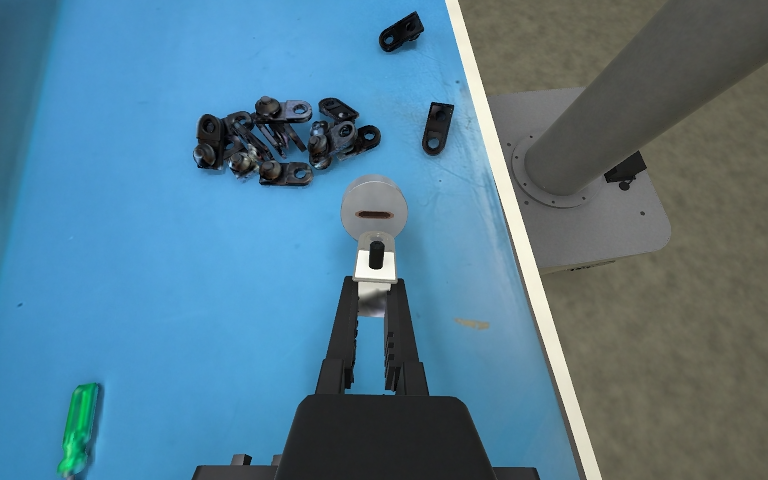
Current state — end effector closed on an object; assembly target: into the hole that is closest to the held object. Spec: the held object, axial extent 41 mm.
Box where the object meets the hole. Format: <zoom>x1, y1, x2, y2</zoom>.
<zoom>320, 190, 430, 300</zoom>
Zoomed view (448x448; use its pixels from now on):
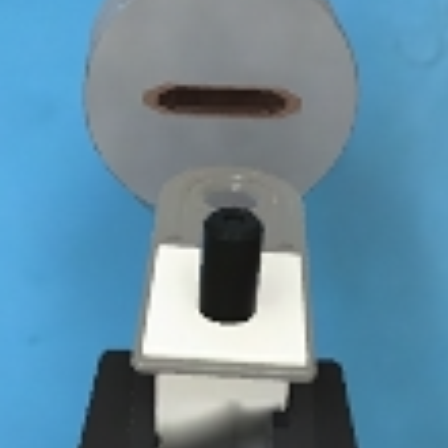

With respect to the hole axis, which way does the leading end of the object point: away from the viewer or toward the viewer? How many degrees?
1° toward

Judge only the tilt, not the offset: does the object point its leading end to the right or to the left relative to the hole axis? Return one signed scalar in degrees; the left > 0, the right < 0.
-5

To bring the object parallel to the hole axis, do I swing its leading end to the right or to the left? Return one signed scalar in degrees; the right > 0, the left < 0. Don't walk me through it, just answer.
-5
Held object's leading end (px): (232, 169)
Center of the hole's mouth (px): (222, 101)
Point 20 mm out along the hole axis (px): (232, 160)
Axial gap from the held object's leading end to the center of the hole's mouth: 23 mm
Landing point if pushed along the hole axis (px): (221, 100)
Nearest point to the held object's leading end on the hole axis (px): (233, 171)
